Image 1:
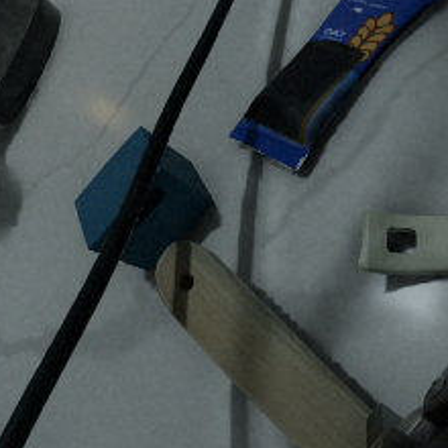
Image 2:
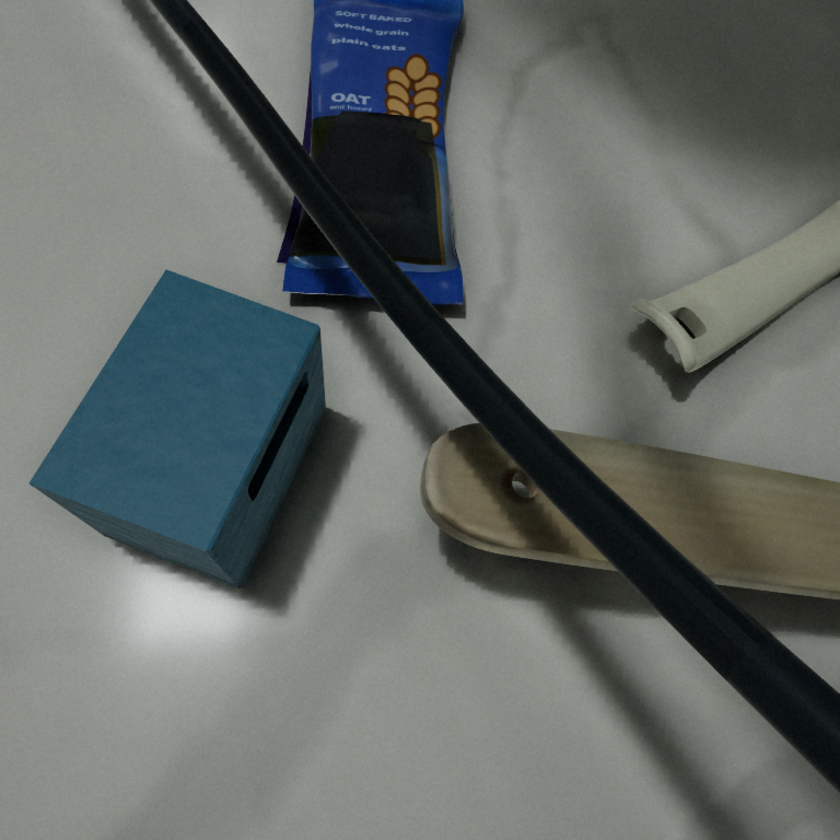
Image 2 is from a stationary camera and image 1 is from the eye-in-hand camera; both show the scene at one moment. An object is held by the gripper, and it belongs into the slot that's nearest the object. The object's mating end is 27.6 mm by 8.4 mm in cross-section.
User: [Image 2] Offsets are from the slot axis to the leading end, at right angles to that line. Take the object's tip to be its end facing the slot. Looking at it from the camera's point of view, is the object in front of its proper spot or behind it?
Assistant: behind

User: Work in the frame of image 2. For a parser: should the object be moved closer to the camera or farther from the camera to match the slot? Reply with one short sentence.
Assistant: It should be moved closer to the camera.

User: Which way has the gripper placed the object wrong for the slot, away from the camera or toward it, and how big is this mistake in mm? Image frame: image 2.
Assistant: Away from the camera, 2 mm.

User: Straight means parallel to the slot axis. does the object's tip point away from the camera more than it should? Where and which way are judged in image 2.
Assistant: no

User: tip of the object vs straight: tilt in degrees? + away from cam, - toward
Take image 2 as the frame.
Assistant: -5.3°

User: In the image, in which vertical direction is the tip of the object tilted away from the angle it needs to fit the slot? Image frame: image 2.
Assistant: Down

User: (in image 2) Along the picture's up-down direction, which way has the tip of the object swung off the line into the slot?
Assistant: Downward

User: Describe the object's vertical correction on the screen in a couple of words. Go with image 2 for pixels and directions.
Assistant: Move it down
